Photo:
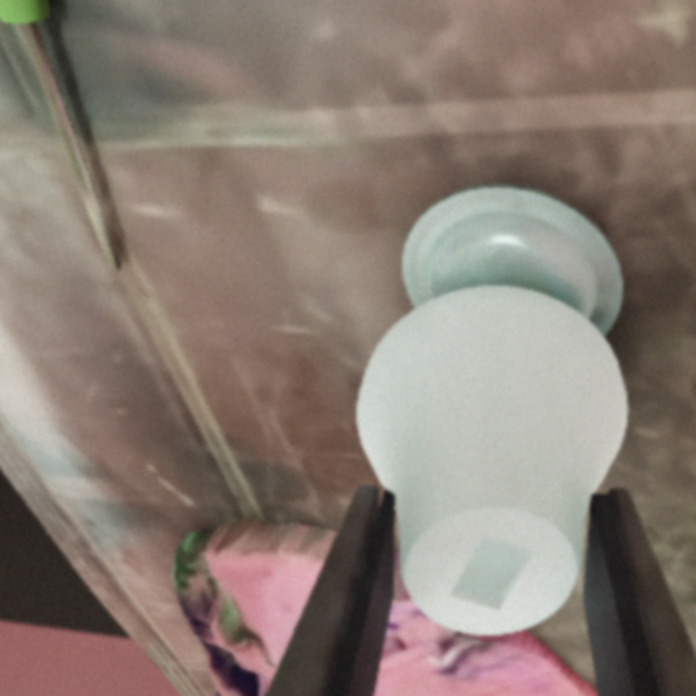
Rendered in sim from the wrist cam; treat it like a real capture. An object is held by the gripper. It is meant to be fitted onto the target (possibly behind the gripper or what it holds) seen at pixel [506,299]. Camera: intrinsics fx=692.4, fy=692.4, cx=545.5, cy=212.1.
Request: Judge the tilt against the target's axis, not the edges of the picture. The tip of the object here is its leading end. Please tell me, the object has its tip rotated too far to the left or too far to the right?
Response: Too far to the left.

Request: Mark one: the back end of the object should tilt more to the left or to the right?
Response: left

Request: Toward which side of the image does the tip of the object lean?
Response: Left

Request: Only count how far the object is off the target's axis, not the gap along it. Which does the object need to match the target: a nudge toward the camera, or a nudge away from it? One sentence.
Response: It needs a nudge toward the camera.

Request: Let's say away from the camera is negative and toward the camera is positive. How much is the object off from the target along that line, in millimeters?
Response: -21.1 mm

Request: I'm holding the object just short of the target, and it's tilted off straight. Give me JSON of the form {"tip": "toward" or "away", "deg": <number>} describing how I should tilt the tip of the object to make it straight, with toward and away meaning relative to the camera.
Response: {"tip": "toward", "deg": 13}

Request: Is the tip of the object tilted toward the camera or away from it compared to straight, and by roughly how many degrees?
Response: Away from the camera, 13°

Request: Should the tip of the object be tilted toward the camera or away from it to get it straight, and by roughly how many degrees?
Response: Toward the camera, 13°
